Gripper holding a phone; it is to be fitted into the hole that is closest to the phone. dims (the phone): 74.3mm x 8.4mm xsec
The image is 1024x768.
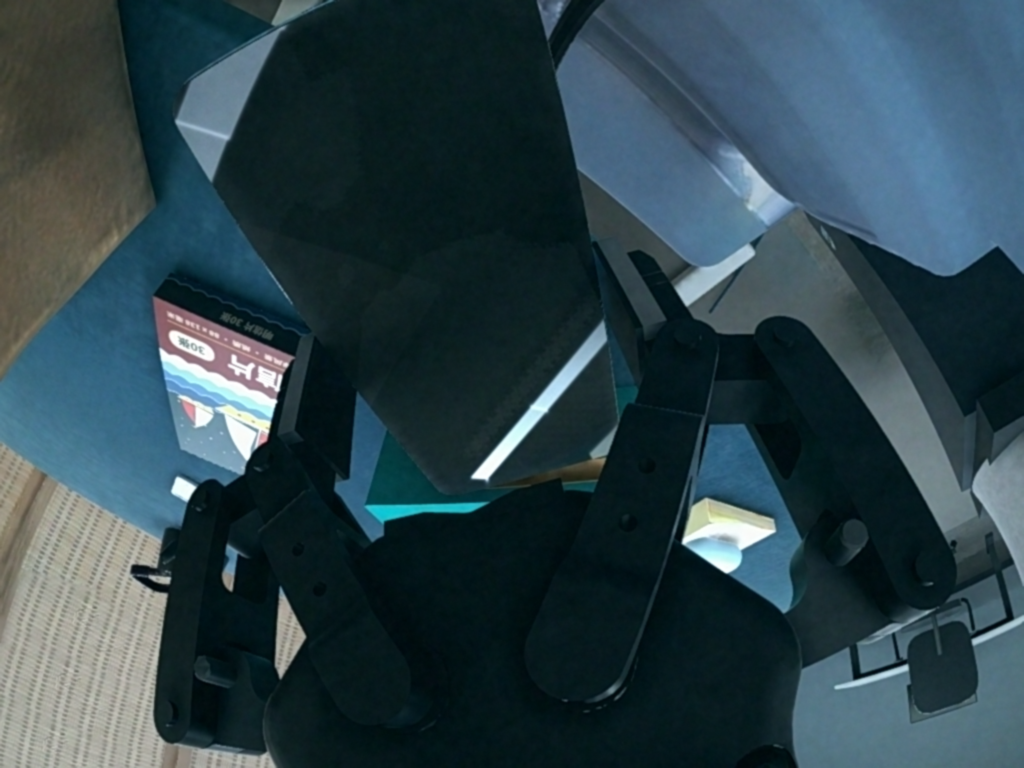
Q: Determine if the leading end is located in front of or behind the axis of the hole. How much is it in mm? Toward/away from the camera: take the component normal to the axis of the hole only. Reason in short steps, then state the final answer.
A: Leading end at (531, 468), hole at (532, 474)
Gap along the axis ≈ 8.5 mm
Pushed straight in, it lands at (536, 479)
Its miss has a component of 5.7 px toward the viewer
Scale that way ≈ 2.02 px/mm
Offset = 5.7 / 2.02 = 2.8 mm
So: In front, 2.8 mm

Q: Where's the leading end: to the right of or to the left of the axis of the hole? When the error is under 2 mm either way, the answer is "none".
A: none

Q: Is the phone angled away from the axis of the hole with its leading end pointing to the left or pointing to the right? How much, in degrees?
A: 0 deg

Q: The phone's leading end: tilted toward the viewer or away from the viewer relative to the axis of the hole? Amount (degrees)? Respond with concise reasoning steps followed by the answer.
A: If it were straight, the phone would be seen about 35° from end-on
It's seen about 31° from end-on
Its back end leans 35 - 31 = 4° toward the viewer, so its leading end points away from the viewer
So: Away, 4 deg

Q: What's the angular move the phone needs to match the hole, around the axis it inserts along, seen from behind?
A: 13 degrees clockwise

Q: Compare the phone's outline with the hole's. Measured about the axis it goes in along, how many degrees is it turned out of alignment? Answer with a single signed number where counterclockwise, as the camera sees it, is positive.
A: +13 degrees

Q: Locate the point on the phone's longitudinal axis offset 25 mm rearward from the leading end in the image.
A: (515, 434)

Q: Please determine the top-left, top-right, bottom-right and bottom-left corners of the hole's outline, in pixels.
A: (450, 470), (624, 456), (625, 477), (446, 489)

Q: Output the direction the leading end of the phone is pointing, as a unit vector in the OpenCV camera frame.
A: [0.25, 0.62, 0.75]
